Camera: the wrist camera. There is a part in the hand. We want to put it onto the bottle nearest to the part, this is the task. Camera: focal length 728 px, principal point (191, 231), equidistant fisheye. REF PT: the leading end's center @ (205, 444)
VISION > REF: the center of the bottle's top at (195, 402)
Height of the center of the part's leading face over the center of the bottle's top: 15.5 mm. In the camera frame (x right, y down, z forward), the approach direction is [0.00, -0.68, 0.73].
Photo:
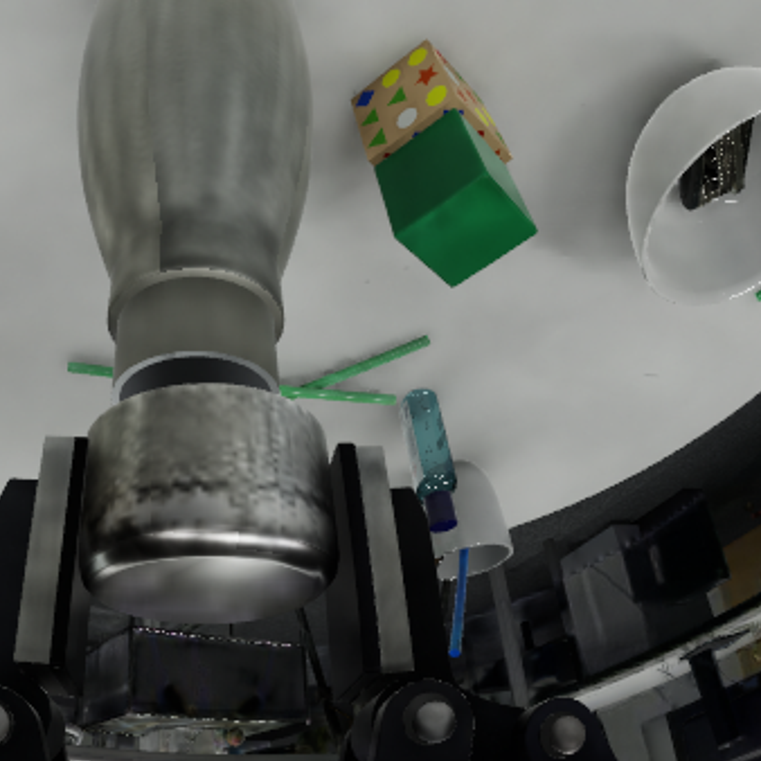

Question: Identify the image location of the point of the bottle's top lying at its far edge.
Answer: (196, 445)
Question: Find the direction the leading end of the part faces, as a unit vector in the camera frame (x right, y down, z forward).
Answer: [0.00, -0.68, 0.73]
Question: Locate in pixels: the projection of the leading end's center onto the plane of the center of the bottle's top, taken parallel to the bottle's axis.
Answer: (204, 369)
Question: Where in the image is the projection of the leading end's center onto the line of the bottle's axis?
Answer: (196, 474)
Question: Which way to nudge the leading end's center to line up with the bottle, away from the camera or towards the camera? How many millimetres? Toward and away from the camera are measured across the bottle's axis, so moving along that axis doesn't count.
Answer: away, 11 mm
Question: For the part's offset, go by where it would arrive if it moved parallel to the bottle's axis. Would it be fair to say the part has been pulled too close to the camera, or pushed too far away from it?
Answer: pulled
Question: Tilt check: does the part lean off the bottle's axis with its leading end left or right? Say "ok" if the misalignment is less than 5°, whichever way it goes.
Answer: ok
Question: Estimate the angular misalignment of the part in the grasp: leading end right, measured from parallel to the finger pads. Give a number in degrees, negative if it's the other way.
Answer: -0.2
